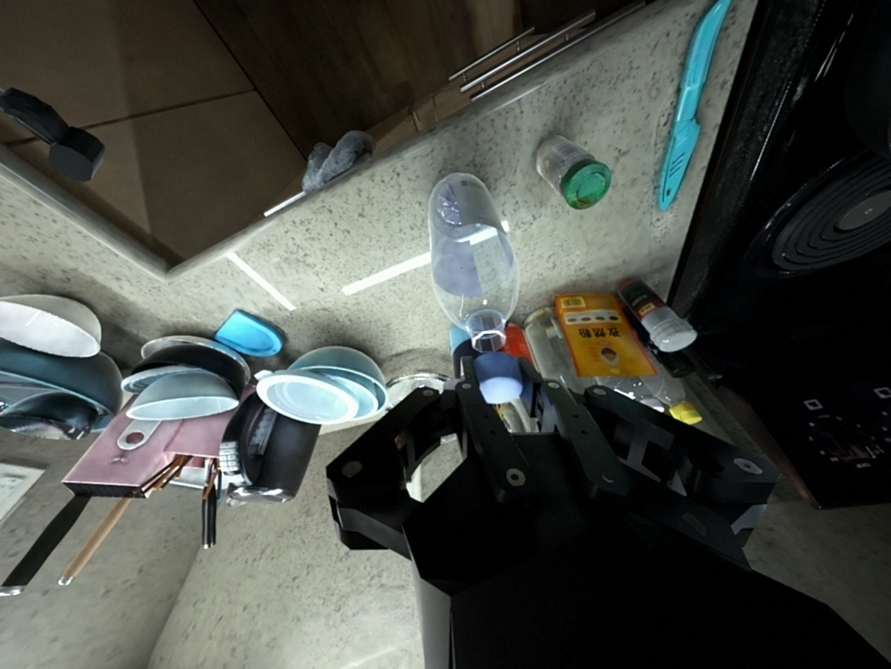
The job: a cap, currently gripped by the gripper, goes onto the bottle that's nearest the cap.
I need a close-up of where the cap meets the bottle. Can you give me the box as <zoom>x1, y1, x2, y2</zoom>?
<zoom>420, 300, 540, 420</zoom>
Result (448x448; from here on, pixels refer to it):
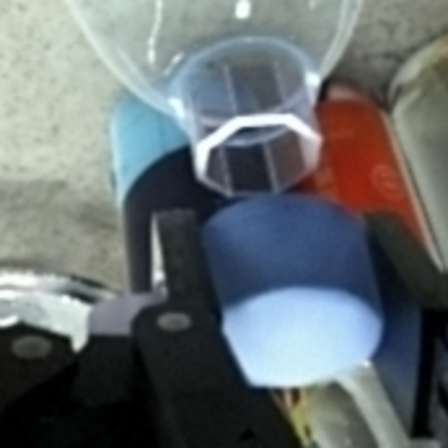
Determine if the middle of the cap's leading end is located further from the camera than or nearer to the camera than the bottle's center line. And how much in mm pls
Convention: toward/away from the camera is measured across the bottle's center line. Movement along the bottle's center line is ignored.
Nearer, 2 mm
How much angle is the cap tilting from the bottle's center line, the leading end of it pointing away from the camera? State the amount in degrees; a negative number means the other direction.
+4.4
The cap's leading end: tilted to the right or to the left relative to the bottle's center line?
Right
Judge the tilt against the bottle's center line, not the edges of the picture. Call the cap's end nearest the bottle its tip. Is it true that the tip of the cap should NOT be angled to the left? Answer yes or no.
no
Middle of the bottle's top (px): (258,158)
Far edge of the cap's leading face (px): (287,300)
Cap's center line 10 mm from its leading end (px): (285,297)
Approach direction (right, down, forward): [-0.05, -0.74, 0.67]
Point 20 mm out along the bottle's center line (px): (277,244)
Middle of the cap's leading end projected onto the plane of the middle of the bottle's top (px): (255,153)
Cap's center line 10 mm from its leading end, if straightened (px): (288,299)
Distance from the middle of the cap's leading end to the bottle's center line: 2 mm
